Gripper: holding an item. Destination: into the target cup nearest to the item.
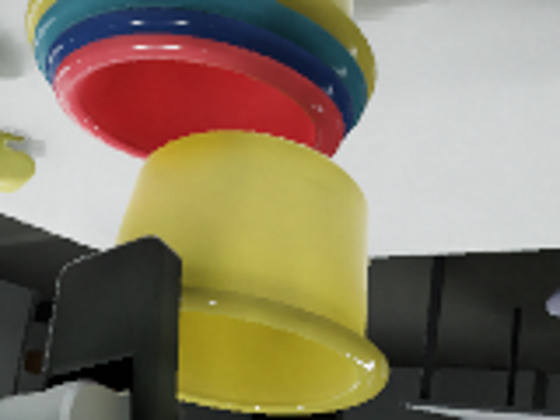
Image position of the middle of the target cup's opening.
[195, 126]

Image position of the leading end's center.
[253, 198]

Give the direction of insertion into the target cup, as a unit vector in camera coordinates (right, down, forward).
[0.16, -0.96, 0.23]

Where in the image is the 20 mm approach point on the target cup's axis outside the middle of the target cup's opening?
[178, 206]

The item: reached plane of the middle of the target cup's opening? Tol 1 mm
No

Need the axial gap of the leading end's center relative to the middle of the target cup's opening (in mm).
15.2 mm

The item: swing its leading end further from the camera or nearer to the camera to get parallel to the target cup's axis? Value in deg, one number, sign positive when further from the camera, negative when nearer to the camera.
-13.9
